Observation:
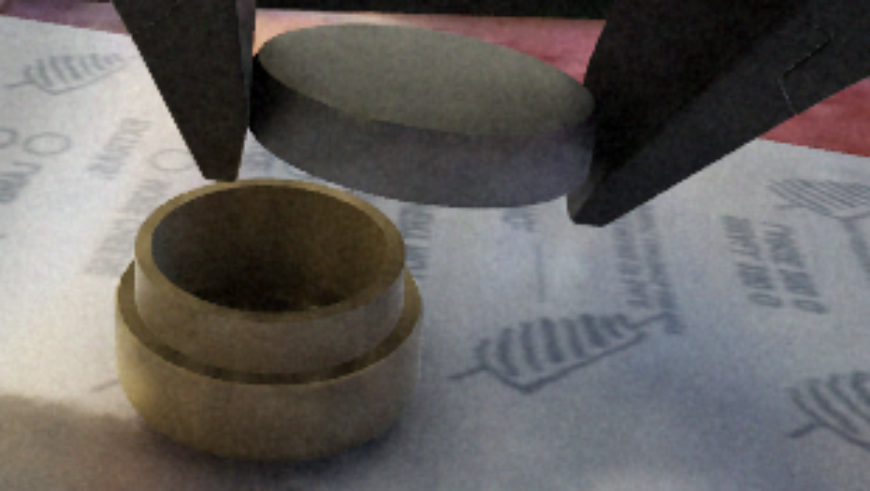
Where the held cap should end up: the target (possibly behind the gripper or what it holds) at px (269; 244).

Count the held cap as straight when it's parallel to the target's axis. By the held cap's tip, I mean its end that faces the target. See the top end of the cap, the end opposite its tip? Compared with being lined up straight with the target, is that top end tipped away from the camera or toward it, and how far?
Away from the camera, 8 degrees.
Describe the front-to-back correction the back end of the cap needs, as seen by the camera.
Leaning toward the camera
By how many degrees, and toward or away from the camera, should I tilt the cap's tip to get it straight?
8 degrees, away from the camera.
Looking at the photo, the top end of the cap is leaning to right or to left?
right
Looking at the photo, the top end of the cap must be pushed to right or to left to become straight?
left
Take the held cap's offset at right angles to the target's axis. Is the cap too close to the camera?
Yes.
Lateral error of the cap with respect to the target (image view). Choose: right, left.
Right
